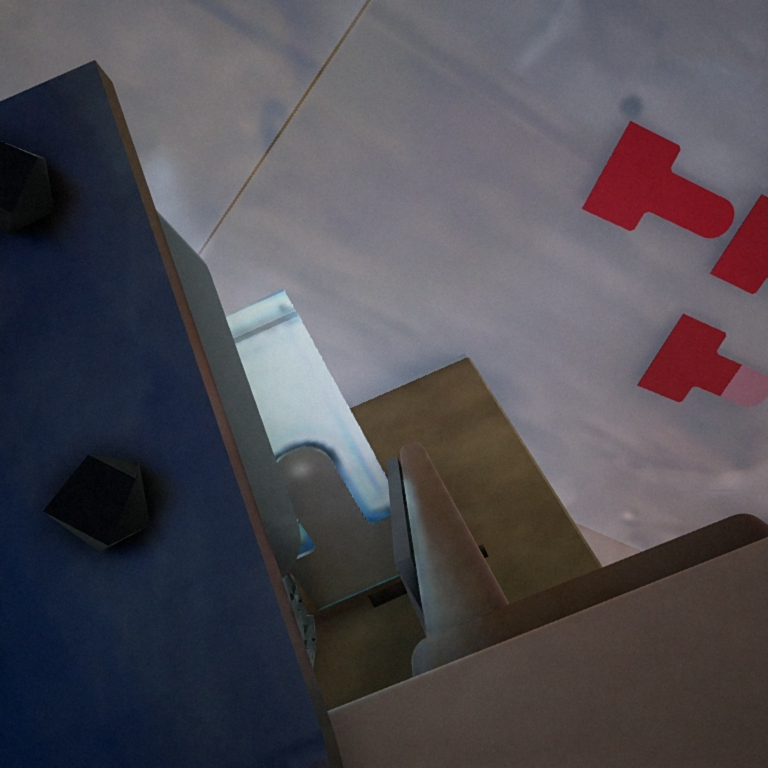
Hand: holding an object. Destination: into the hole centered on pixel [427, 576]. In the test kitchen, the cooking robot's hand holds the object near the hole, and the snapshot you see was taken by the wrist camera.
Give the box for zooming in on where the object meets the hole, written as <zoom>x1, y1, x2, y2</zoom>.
<zoom>170, 280, 600, 710</zoom>
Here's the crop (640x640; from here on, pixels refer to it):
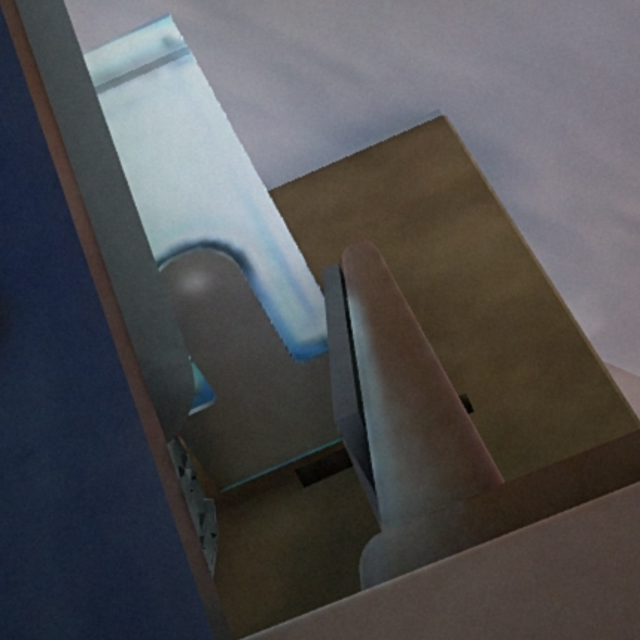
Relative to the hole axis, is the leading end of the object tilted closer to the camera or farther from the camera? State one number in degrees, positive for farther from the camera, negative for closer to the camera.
13
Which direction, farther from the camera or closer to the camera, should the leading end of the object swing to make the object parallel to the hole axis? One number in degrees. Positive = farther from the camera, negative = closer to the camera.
-13
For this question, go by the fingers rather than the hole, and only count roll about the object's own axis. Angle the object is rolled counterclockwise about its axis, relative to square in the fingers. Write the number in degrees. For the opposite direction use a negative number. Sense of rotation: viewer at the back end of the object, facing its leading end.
1
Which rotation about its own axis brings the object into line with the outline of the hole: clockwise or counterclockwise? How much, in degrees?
1° counterclockwise
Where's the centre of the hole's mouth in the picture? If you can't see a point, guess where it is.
[383, 441]
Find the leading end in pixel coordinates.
[304, 451]
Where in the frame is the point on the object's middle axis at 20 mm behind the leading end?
[243, 355]
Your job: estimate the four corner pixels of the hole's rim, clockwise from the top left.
[294, 470], [465, 392], [474, 411], [298, 490]
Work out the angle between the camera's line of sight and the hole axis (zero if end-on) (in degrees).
50
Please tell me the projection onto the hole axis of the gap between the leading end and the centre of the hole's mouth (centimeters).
0.30
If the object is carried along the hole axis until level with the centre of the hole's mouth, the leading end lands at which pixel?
[313, 469]
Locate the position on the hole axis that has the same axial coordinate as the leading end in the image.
[374, 423]
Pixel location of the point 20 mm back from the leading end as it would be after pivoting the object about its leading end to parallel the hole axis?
[236, 330]
